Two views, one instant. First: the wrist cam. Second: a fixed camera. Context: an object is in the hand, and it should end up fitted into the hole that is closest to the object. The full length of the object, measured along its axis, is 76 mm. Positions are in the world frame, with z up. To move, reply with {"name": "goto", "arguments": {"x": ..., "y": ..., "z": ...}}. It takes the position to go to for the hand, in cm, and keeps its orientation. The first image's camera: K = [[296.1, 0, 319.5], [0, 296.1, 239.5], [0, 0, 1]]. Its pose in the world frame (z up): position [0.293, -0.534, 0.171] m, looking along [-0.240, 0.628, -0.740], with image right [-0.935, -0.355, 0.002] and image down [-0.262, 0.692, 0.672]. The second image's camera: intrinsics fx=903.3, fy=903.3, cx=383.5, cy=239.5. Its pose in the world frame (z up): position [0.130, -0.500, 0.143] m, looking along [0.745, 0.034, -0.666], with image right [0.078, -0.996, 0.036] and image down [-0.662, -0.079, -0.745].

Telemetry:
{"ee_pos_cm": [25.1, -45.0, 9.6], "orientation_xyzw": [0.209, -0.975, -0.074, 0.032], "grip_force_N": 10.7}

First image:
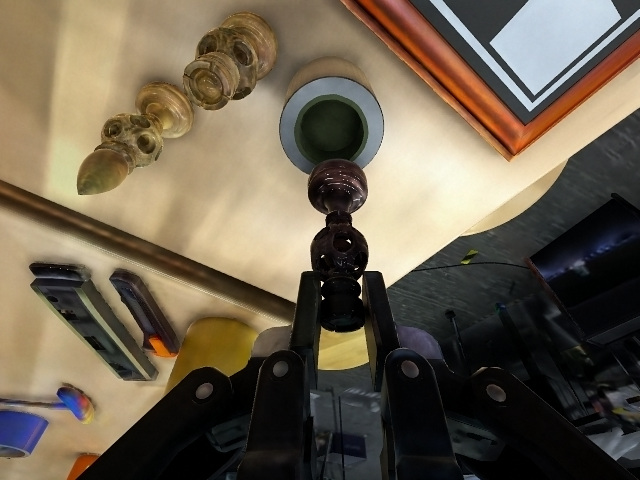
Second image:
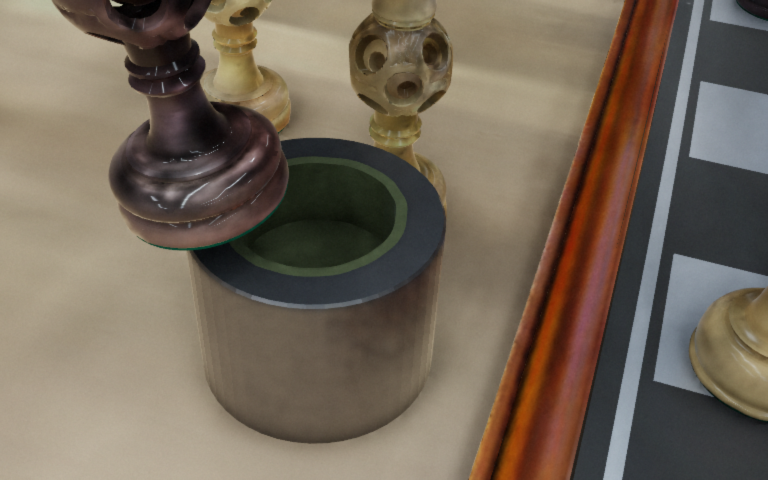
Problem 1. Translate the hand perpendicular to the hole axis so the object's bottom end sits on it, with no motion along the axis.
{"name": "goto", "arguments": {"x": 26.1, "y": -46.8, "z": 9.6}}
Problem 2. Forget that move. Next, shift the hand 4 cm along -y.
{"name": "goto", "arguments": {"x": 25.1, "y": -49.0, "z": 9.6}}
